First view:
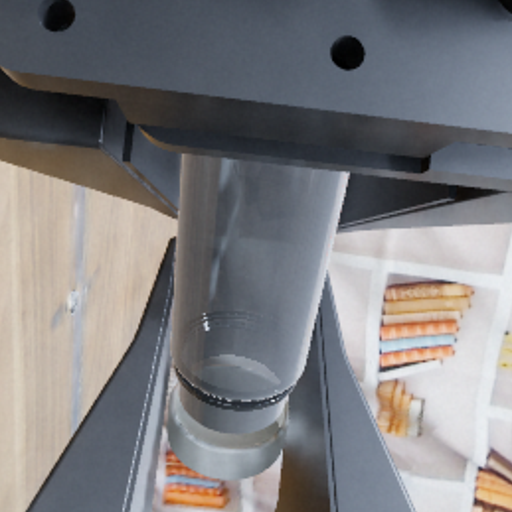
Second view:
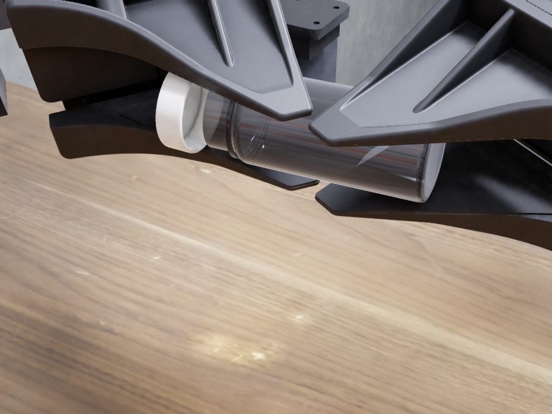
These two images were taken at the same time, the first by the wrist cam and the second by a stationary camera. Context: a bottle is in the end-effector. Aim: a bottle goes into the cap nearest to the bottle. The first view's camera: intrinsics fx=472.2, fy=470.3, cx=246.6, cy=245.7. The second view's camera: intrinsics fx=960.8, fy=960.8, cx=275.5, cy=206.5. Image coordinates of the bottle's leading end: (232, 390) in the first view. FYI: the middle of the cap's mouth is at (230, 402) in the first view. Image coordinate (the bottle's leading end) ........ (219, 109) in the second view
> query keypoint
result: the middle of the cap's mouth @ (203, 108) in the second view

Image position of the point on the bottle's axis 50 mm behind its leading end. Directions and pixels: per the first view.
(255, 233)

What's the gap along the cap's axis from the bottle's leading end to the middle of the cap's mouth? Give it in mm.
6.2 mm

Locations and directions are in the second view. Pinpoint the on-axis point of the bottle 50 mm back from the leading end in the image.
(342, 134)

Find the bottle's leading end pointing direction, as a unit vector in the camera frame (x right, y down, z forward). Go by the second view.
[-0.93, -0.22, 0.31]

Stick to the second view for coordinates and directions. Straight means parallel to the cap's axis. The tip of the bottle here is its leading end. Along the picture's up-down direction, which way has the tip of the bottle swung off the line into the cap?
Downward

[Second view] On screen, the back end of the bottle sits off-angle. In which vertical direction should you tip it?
Down

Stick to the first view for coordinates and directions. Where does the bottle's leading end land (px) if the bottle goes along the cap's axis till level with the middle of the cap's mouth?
(230, 407)

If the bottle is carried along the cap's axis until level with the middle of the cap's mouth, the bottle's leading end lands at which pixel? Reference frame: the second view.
(205, 105)

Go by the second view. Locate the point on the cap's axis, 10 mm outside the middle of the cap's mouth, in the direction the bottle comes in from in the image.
(226, 114)

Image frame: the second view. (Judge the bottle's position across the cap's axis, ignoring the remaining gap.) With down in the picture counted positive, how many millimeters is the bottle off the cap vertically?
-1.5 mm

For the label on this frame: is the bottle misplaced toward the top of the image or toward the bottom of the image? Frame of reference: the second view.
Top

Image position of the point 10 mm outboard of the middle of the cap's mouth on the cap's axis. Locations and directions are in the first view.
(233, 375)

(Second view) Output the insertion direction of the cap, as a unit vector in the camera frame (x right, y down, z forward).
[-0.90, -0.26, 0.34]

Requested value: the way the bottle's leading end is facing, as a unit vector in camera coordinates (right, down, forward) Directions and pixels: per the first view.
[-0.12, 0.88, 0.46]

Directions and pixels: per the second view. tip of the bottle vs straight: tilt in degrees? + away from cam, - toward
-2.2°

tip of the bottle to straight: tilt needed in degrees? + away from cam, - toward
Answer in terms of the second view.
+2.2°

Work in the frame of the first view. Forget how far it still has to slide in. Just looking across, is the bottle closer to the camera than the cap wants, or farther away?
closer
